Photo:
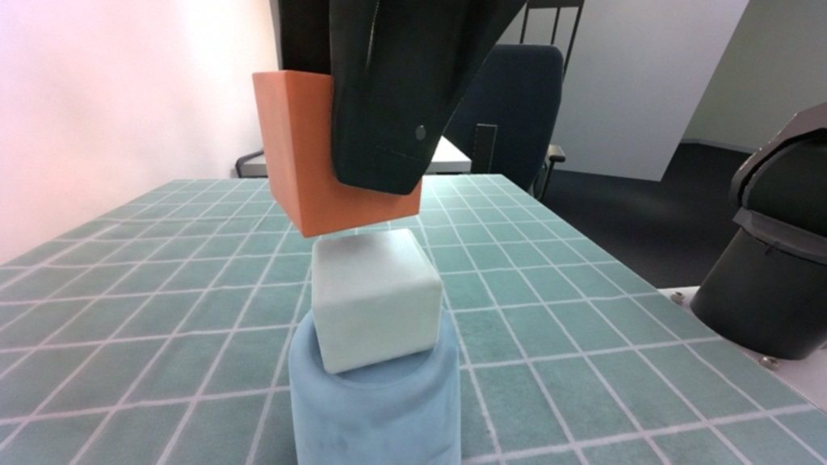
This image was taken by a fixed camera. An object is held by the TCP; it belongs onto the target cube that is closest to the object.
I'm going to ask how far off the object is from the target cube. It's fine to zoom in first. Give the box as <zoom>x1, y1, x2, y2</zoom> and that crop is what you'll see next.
<zoom>200, 50, 530, 380</zoom>
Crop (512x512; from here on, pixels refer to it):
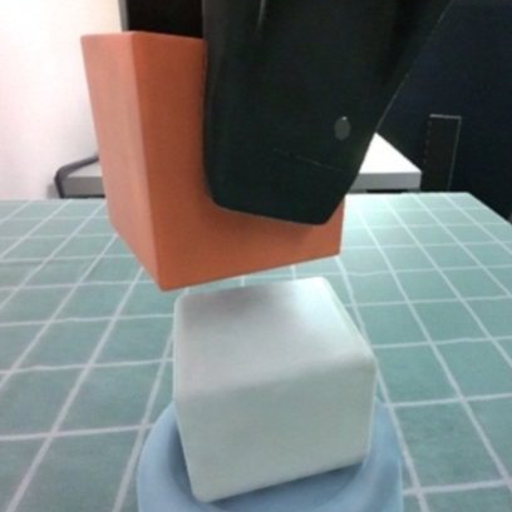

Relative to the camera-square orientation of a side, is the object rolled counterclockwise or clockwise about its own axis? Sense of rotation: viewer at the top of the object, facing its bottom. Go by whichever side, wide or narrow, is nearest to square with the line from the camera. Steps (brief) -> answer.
Across its bottom, its midline runs from (131, 254) to (294, 229)
Square to the camera, that would run from (129, 241) to (306, 239)
So it's rolled about 23° counterclockwise
Final answer: Counterclockwise

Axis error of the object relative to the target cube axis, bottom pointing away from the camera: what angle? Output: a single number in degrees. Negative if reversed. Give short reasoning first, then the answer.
Bottom at (222, 240)
10 mm back along its center line: (220, 192)
If it were straight, that would be at (217, 193)
The difference has a component of 0.6 px away from the camera
At about 1.56 px/mm, that's 0.6 / 1.56 = 0.4 mm
Its top leans asin(0.4 / 10) = 2° that way, so its bottom points towards the camera
Final answer: -2

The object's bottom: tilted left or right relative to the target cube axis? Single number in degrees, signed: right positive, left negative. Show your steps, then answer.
Bottom at (222, 240)
10 mm back along its center line: (220, 192)
If it were straight, that would be at (217, 193)
The difference has a component of 3.5 px right
At about 5.31 px/mm, that's 3.5 / 5.31 = 0.7 mm
Its top leans asin(0.7 / 10) = 4° that way, so its bottom points left
Final answer: -4

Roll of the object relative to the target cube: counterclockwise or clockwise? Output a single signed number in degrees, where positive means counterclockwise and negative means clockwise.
19

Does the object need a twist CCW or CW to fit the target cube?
It needs a 19° twist CW.

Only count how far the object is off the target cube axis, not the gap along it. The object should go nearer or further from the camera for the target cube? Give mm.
Nearer, 15.0 mm.
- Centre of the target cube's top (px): (266, 321)
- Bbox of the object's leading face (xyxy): [109, 208, 341, 294]
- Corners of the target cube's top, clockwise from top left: (175, 290), (325, 272), (380, 359), (173, 398)
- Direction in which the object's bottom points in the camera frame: [-0.08, 0.89, 0.44]
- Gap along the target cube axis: 10.8 mm
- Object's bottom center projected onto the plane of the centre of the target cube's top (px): (227, 286)
